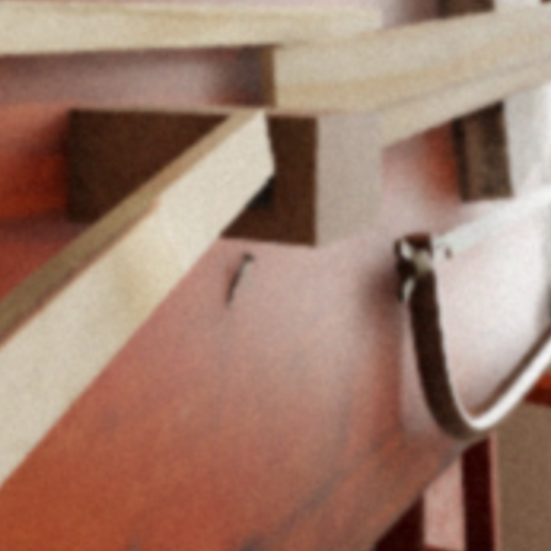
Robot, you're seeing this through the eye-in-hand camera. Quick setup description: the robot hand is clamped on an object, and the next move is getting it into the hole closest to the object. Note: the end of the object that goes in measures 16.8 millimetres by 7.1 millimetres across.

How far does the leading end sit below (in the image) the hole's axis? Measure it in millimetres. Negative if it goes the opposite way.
-8.5
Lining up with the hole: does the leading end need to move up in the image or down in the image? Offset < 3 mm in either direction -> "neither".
down
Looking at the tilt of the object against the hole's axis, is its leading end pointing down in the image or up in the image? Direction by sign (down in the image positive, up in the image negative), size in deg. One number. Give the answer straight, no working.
-16.5
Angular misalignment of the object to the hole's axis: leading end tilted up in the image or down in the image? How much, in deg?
up, 16.5°
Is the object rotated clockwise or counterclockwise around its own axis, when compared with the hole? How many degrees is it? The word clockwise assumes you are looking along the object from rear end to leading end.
counterclockwise, 3.6°
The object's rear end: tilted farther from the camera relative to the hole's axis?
no
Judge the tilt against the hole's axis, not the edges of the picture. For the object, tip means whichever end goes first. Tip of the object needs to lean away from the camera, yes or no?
No
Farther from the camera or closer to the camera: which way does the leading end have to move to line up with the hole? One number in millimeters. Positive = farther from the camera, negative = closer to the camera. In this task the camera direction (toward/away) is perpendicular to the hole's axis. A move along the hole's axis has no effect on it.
9.3
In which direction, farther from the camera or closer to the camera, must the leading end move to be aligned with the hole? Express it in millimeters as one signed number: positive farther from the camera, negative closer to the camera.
9.3
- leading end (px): [257, 140]
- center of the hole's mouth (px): [258, 175]
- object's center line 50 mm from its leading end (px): [174, 222]
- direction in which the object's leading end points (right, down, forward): [0.37, -0.28, 0.89]
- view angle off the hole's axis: 28.4°
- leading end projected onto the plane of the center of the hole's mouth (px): [285, 136]
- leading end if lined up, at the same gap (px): [229, 181]
